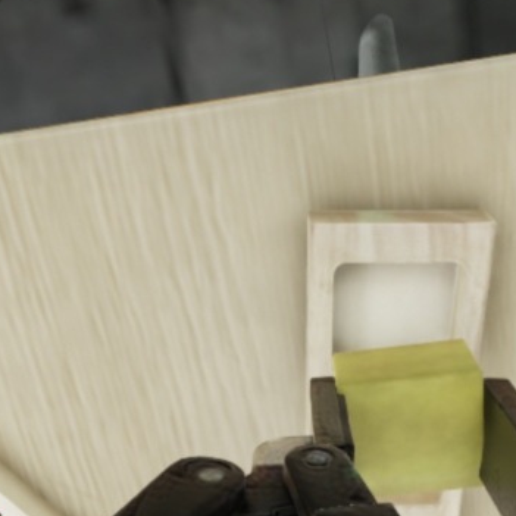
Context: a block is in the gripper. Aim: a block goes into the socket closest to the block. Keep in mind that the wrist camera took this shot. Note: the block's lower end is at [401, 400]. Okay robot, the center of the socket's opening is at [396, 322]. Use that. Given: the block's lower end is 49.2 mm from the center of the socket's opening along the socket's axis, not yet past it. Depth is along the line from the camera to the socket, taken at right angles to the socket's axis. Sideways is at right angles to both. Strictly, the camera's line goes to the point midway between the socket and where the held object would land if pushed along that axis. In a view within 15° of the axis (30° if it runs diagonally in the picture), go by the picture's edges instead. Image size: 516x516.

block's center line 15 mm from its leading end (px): [412, 434]
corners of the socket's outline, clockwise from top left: [334, 262], [468, 262], [454, 377], [329, 378]
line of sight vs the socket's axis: 26 degrees
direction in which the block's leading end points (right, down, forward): [0.02, -0.42, 0.91]
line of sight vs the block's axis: 32 degrees
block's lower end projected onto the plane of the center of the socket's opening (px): [372, 318]
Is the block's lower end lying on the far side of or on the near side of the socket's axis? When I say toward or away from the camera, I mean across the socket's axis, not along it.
near side
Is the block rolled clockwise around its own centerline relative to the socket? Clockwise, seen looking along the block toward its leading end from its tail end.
no
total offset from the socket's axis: 7.5 mm
